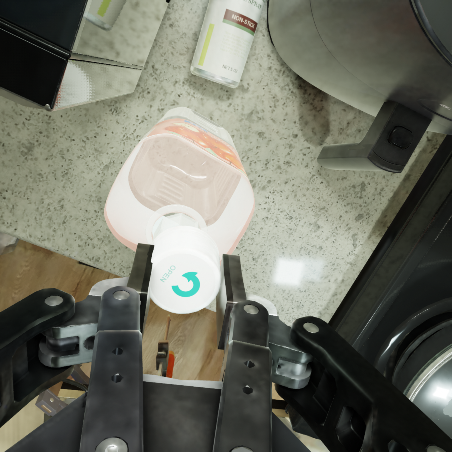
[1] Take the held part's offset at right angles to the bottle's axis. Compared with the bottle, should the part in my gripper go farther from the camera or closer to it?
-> It should go farther from the camera.
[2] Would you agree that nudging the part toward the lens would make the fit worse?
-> Yes
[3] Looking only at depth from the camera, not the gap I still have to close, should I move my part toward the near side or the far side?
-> Toward the far side.
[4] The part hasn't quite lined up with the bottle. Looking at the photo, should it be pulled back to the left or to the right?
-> It should be pulled back to the left.
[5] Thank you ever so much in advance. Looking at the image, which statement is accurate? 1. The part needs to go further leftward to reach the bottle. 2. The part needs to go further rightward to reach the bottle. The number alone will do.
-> 1
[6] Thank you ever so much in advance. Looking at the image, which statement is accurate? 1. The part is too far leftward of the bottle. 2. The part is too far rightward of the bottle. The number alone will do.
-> 2
